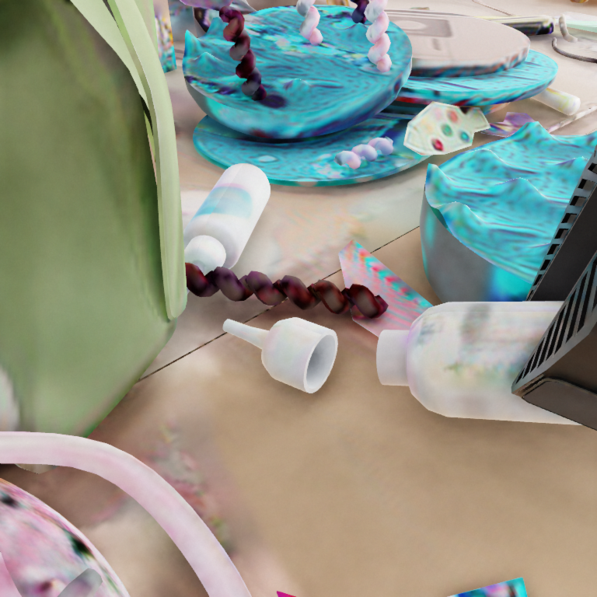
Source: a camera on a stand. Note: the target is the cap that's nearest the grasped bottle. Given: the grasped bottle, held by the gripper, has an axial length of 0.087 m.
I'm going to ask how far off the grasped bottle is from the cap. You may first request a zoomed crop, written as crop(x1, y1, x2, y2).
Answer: crop(260, 180, 580, 500)
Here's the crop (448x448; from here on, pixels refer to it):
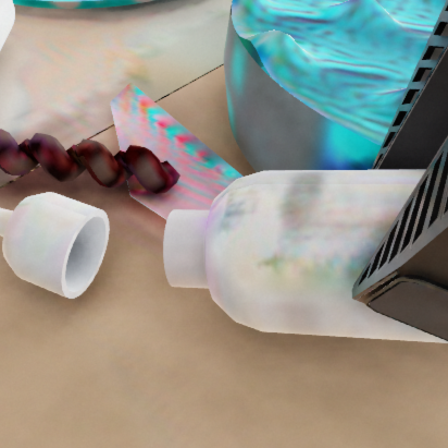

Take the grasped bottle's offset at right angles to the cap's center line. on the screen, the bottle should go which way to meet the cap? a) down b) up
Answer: a

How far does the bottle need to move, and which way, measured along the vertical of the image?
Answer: 7.5 mm toward the bottom

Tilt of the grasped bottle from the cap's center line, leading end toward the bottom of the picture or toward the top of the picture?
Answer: Down

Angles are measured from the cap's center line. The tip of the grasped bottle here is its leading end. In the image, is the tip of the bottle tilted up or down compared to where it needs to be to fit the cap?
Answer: down

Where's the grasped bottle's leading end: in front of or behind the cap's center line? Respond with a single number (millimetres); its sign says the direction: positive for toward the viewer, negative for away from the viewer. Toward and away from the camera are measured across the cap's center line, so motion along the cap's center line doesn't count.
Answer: -0.2
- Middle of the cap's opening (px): [86, 254]
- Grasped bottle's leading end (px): [174, 248]
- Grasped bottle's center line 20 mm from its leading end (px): [274, 250]
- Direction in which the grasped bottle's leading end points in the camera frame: [-0.92, 0.01, 0.40]
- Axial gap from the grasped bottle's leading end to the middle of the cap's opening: 17.5 mm
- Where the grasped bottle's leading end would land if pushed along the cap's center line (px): [98, 220]
